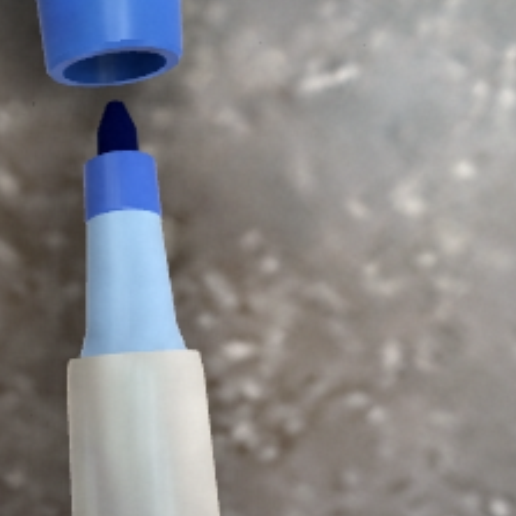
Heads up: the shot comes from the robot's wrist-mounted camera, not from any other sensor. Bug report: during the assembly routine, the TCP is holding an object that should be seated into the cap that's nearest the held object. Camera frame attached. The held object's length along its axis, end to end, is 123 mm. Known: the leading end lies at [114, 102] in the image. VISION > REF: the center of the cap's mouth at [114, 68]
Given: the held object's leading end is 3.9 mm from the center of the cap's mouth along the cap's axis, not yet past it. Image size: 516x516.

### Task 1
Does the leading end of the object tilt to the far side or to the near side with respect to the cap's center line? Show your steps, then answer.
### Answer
If it were straight, the object would be seen about 78° from end-on
It's seen about 62° from end-on
Its rear end leans 78 - 62 = 16° to the near side, so its leading end points to the far side
Final answer: far side
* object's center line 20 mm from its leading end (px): [128, 286]
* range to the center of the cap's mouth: 6.7 cm
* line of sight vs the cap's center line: 75 degrees
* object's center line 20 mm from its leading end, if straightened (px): [130, 287]
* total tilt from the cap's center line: 16 degrees
